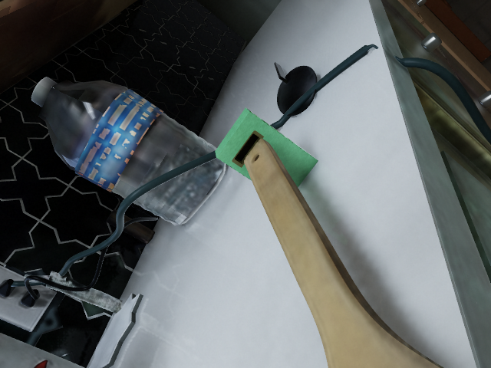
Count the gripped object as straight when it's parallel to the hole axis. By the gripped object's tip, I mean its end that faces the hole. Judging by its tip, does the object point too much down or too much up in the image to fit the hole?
up
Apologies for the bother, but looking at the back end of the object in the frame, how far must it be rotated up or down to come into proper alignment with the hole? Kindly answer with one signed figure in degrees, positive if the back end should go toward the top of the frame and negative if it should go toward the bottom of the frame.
+6°
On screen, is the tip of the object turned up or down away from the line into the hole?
up
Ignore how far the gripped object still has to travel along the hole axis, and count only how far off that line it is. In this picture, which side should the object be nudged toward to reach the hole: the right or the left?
It should be nudged toward the left.
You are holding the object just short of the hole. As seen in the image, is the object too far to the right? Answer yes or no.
Yes
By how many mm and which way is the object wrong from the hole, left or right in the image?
5 mm right
